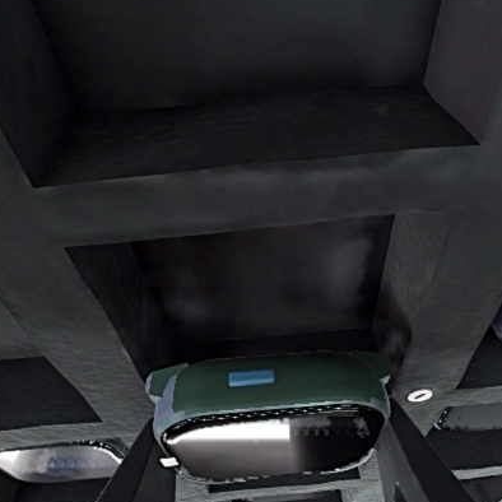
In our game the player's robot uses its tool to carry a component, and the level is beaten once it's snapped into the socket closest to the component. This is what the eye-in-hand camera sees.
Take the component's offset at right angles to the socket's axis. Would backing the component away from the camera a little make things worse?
Yes

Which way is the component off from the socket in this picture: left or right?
left
